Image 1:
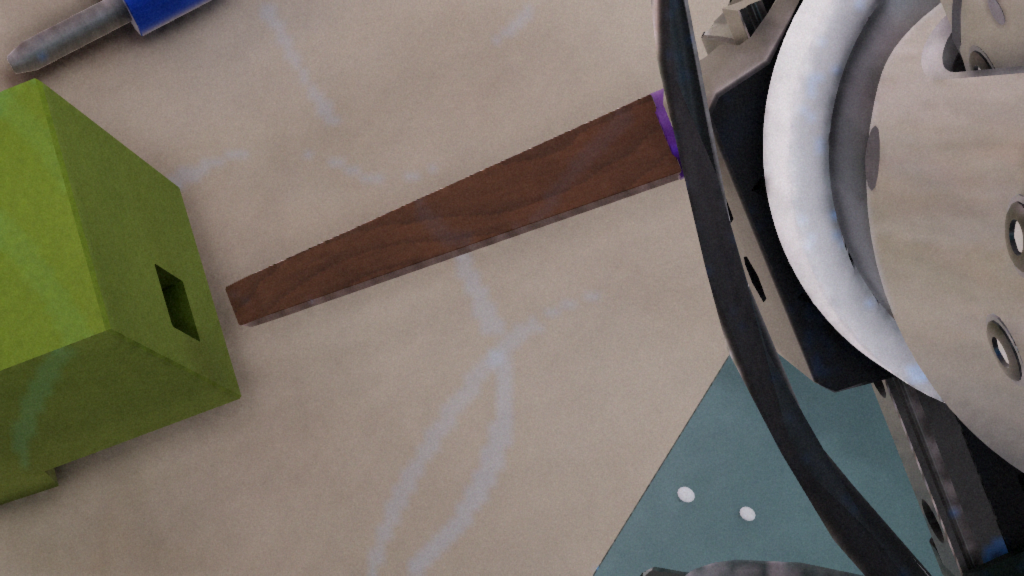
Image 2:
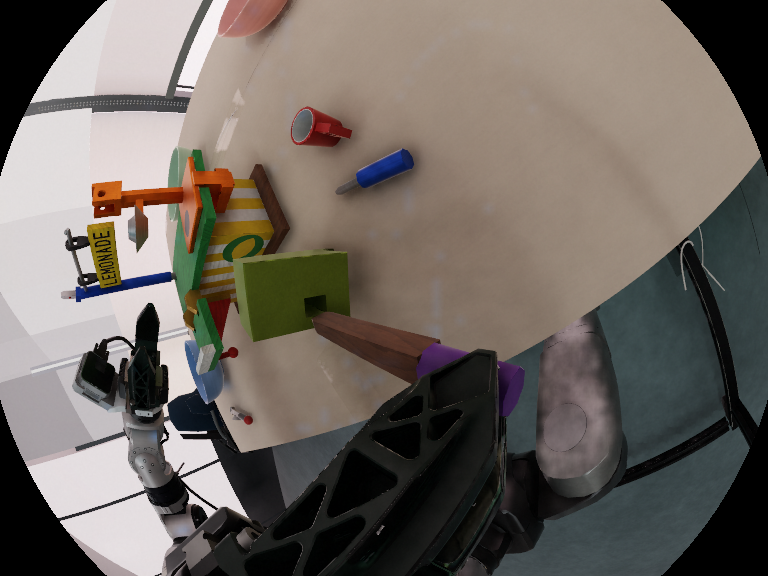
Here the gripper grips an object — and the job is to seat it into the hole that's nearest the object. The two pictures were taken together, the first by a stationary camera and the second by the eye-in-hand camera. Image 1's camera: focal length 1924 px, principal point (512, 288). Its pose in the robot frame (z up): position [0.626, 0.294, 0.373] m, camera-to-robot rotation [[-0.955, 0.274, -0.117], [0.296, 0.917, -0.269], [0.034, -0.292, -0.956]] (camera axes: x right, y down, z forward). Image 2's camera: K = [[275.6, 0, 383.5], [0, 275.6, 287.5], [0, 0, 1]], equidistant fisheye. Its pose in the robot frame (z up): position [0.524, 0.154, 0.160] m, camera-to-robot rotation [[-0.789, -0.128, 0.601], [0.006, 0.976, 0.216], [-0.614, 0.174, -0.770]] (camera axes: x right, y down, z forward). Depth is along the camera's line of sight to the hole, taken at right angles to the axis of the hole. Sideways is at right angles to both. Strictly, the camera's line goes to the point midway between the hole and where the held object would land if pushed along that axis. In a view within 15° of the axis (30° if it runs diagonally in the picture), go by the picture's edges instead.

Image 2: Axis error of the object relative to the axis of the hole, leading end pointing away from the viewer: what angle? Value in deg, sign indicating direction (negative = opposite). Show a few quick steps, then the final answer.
Leading end at (320, 320)
50 mm back along its center line: (383, 346)
If it were straight, that would be at (378, 352)
The difference has a component of 1.6 px away from the viewer
At about 1.87 px/mm, that's 1.6 / 1.87 = 0.9 mm
Its back end leans asin(0.9 / 50) = 1° that way, so its leading end points toward the viewer
So: -1

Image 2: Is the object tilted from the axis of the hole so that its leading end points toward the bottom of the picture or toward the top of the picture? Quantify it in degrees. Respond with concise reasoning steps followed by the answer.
Leading end at (320, 320)
50 mm back along its center line: (383, 346)
If it were straight, that would be at (378, 352)
The difference has a component of 7.0 px toward the top of the picture
At about 2.59 px/mm, that's 7.0 / 2.59 = 2.7 mm
Its back end leans asin(2.7 / 50) = 3° that way, so its leading end points toward the bottom of the picture
So: Down, 3°

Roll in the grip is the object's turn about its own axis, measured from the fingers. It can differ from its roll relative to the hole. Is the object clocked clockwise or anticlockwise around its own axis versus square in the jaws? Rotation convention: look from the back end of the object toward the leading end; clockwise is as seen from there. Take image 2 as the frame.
Clockwise

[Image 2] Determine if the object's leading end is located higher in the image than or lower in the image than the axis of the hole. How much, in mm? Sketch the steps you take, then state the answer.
Leading end at (320, 320), hole at (315, 306)
Gap along the axis ≈ 10.1 mm
Pushed straight in, it lands at (312, 316)
Its miss has a component of 10.6 px toward the bottom of the picture
Scale that way ≈ 1.79 px/mm
Offset = 10.6 / 1.79 = 5.9 mm
So: Lower, 5.9 mm

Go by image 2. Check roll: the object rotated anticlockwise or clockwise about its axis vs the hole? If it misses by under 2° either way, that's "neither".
Anticlockwise

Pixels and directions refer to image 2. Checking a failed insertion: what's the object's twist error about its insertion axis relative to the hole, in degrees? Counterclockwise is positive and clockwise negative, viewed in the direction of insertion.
12°
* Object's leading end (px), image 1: (237, 307)
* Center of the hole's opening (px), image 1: (177, 303)
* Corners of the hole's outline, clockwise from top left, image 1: (154, 263), (182, 281), (200, 342), (172, 326)
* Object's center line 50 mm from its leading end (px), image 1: (526, 192)
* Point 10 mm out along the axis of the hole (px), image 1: (233, 281)
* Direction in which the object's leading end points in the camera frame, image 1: [-0.93, 0.37, 0.04]
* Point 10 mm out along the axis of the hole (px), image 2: (323, 309)
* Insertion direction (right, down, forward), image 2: [-0.63, -0.15, 0.76]
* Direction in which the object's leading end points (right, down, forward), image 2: [-0.66, -0.11, 0.74]
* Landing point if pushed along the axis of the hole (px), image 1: (180, 329)

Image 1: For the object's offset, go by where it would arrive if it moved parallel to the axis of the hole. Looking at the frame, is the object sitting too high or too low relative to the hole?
Too low

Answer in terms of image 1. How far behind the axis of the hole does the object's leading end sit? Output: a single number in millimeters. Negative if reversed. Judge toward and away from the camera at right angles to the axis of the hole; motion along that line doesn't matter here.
-4.3

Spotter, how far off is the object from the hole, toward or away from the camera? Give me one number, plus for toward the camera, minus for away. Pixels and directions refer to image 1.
+4.3 mm
